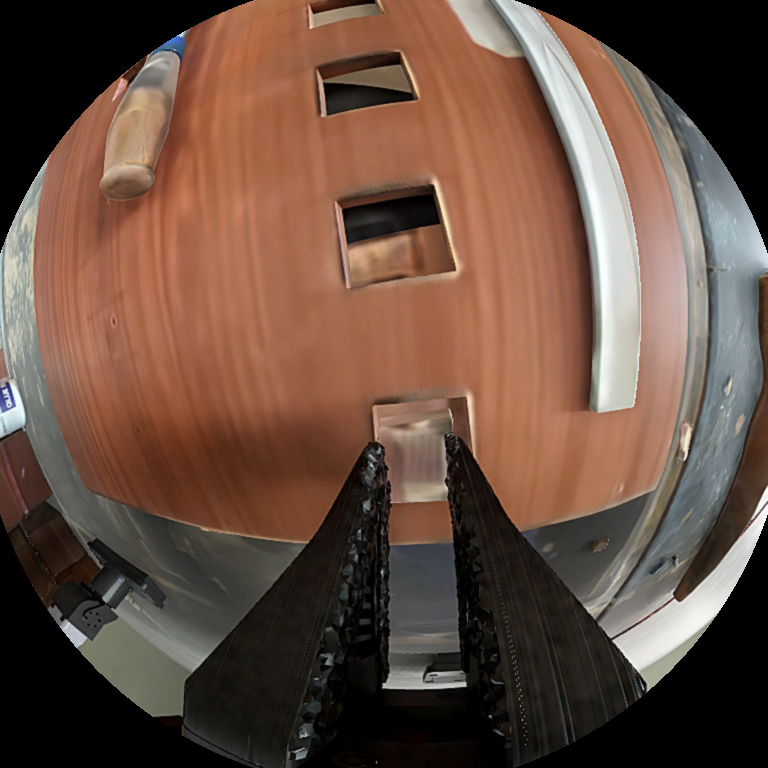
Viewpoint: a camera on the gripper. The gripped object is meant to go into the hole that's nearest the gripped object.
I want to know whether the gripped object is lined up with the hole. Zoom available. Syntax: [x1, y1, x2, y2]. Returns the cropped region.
[270, 320, 520, 570]
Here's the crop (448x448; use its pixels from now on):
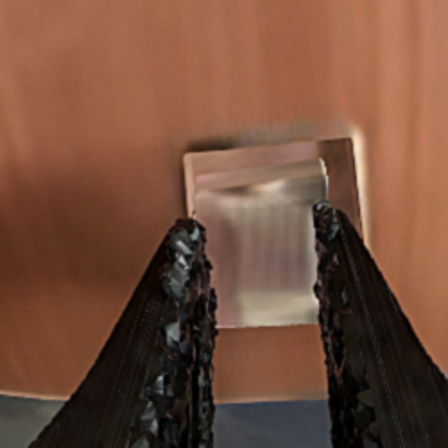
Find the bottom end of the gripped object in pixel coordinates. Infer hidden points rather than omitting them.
[262, 241]
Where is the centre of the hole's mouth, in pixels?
[272, 215]
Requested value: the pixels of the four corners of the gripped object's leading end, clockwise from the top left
[186, 166], [322, 155], [324, 300], [213, 307]
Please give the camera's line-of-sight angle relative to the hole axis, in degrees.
28°
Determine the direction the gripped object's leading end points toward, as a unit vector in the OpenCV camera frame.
[0.09, -0.42, 0.90]
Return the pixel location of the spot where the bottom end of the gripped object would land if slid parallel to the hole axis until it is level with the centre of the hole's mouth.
[261, 211]
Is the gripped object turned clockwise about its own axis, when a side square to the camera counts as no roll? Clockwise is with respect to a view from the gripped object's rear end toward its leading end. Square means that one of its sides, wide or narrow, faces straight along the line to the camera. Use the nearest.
no
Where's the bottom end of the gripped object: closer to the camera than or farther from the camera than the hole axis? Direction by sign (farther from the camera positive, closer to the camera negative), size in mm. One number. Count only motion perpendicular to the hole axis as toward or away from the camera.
-1.0
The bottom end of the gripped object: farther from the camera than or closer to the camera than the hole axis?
closer
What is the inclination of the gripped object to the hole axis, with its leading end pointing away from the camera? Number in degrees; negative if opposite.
-8
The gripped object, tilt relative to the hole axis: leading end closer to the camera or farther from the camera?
closer
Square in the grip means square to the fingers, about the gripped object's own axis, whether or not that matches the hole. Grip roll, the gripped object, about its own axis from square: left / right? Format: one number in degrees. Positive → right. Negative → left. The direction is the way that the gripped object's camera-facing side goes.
1
